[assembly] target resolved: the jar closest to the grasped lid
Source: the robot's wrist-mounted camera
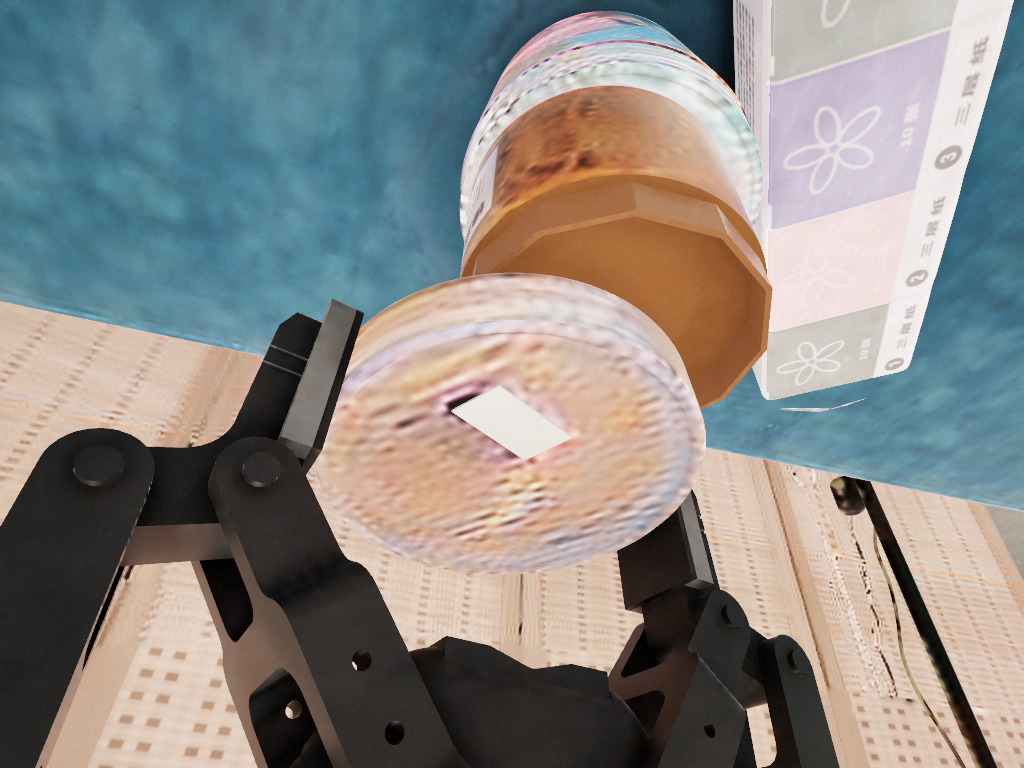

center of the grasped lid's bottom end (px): [508, 426]
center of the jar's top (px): [611, 347]
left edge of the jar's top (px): [459, 353]
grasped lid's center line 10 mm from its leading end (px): [510, 459]
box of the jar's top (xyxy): [460, 211, 770, 436]
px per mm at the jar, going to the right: 4.1
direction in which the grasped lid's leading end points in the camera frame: [-0.04, -0.67, 0.74]
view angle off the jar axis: 46 degrees
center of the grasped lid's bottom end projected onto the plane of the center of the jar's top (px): [511, 363]

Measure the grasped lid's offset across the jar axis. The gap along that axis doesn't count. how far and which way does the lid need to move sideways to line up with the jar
25.4 mm right

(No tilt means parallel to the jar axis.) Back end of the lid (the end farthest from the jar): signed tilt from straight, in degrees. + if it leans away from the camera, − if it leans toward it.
-6°

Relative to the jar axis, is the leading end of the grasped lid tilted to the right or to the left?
left

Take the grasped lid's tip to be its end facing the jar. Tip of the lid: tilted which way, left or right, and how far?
4° to the left

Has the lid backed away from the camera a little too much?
Yes

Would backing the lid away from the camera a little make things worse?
Yes
